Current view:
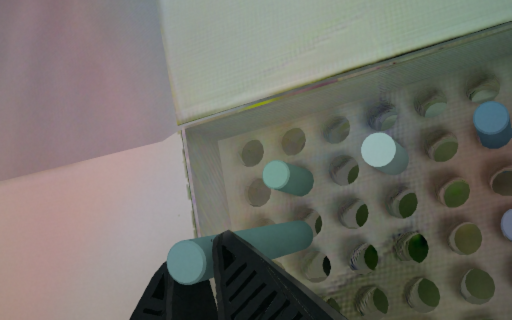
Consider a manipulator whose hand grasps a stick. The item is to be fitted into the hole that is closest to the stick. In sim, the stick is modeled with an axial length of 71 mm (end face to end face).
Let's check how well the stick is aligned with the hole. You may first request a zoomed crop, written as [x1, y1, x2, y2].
[230, 190, 330, 290]
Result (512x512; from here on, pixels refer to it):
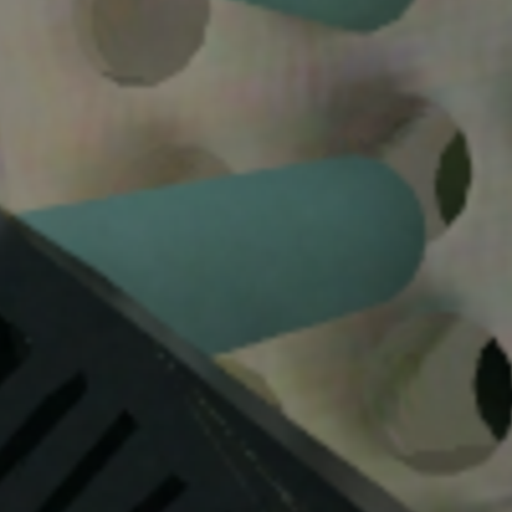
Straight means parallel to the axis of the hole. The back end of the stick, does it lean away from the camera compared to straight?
No
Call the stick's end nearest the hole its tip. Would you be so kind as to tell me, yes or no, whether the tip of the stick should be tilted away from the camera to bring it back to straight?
No
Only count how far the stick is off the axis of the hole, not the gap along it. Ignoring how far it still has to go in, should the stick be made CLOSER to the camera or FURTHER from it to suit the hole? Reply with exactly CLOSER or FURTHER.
CLOSER
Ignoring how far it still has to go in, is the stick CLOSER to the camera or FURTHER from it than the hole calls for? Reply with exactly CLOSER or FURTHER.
FURTHER
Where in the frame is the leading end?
(352, 232)
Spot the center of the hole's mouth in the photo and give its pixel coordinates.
(396, 171)
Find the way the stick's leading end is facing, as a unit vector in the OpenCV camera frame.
[0.35, 0.05, 0.94]
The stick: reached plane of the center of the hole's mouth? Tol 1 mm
yes
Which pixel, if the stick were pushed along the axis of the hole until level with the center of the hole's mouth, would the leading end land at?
(356, 232)
